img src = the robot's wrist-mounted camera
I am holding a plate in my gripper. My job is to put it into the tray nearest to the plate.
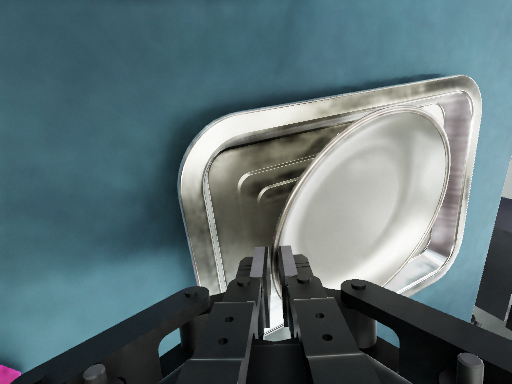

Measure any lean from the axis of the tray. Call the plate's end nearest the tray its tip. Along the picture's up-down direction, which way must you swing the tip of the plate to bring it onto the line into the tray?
Downward
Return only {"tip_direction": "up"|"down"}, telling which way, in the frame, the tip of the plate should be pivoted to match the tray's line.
{"tip_direction": "down"}
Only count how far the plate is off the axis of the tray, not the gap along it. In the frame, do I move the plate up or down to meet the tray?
down
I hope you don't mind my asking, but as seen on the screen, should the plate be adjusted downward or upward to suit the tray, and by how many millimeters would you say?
Downward, 3.3 mm
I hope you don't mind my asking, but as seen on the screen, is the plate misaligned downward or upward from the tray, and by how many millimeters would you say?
Upward, 3.3 mm
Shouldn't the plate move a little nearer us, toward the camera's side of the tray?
No
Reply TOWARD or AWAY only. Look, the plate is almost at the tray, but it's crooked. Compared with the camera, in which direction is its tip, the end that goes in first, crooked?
TOWARD
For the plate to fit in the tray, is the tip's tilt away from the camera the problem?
No
